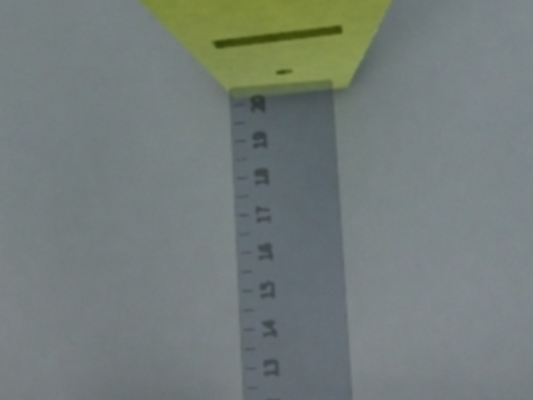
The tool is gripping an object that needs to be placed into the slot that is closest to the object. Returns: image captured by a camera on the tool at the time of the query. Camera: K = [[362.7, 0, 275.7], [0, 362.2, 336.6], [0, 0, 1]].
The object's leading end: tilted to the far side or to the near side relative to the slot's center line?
Far side
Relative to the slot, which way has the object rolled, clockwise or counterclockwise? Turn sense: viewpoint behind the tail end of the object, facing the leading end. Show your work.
Across its leading end, its midline runs from (229, 90) to (332, 81)
Matched to the slot, that would run from (230, 92) to (332, 79)
So it's rolled about 3° clockwise
Final answer: Clockwise
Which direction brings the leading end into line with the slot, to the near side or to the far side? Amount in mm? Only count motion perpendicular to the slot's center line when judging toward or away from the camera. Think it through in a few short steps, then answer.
Leading end at (280, 85), slot at (276, 37)
Gap along the axis ≈ 9.2 mm
Pushed straight in, it lands at (277, 43)
Its miss has a component of 6.0 px to the far side
Scale that way ≈ 1.32 px/mm
Offset = 6.0 / 1.32 = 4.5 mm
Final answer: 4.5 mm to the near side
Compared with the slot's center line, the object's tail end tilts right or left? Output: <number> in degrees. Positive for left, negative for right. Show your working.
Leading end at (280, 85)
50 mm back along its center line: (290, 270)
If it were straight, that would be at (291, 269)
The difference has a component of 1.1 px left
At about 3.43 px/mm, that's 1.1 / 3.43 = 0.3 mm
Its tail end leans asin(0.3 / 50) = 0° that way
Final answer: 0
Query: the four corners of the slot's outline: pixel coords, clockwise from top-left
(210, 41), (344, 24), (341, 33), (216, 48)
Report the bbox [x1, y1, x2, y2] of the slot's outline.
[210, 24, 344, 48]
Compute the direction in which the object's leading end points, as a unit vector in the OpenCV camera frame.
[-0.05, -1.00, 0.06]
